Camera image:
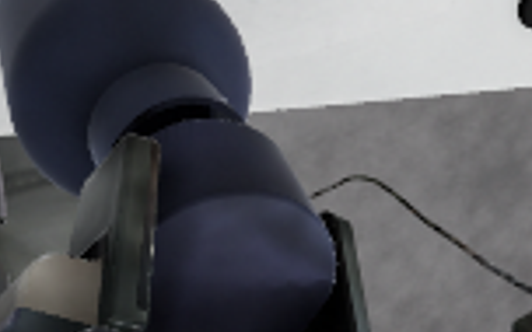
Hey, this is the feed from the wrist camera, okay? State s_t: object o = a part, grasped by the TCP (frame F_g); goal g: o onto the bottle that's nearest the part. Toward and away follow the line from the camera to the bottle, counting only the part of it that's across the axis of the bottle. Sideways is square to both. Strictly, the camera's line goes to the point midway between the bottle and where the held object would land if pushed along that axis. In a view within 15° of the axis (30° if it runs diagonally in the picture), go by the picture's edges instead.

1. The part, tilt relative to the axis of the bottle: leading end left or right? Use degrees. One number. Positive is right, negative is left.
+9
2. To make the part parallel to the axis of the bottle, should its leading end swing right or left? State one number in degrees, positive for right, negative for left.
-9
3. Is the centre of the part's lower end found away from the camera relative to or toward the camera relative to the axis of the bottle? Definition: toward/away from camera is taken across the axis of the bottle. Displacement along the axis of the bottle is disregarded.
Away
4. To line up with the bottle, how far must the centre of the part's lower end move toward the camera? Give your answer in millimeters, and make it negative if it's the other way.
+1.6
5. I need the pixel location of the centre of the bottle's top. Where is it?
[182, 167]
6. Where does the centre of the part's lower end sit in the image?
[199, 201]
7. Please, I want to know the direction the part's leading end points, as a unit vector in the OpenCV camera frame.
[-0.18, -0.41, 0.90]
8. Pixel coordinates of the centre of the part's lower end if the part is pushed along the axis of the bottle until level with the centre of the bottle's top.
[182, 173]
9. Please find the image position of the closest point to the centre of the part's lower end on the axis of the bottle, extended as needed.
[199, 194]
